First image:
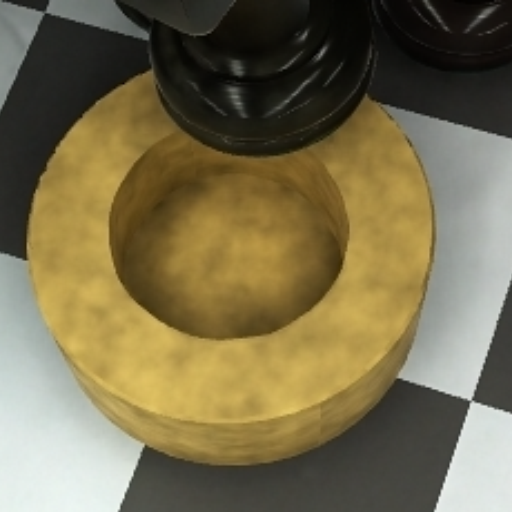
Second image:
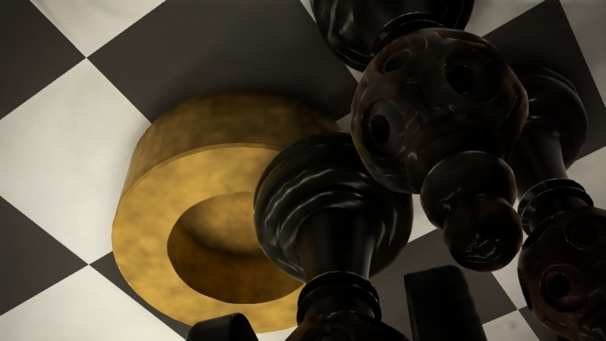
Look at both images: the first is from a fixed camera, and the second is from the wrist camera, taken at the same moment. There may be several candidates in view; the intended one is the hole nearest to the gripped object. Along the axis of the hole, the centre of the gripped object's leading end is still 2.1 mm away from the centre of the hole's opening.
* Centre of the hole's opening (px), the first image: [227, 227]
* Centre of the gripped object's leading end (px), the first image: [265, 64]
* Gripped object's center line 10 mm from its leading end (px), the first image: [255, 14]
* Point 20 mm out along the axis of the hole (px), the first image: [217, 146]
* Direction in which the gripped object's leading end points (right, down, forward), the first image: [0.20, 0.33, 0.92]
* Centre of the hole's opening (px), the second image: [245, 252]
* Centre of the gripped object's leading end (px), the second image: [333, 199]
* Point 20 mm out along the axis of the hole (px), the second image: [241, 334]
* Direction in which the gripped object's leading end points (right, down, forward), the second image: [0.00, -0.53, 0.85]
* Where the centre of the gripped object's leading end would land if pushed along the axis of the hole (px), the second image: [332, 192]
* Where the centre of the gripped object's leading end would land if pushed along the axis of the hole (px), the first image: [265, 73]
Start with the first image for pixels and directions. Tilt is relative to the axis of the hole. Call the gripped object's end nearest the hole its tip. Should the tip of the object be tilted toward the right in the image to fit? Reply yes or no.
no
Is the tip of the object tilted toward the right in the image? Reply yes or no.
yes
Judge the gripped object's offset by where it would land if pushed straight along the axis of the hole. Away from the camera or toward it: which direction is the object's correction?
Toward the camera.
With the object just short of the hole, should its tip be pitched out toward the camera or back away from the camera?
Back away from the camera
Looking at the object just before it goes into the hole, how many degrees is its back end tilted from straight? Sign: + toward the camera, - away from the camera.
-3°
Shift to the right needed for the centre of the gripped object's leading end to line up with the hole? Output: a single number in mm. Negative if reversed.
-6.5
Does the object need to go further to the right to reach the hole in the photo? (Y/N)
N
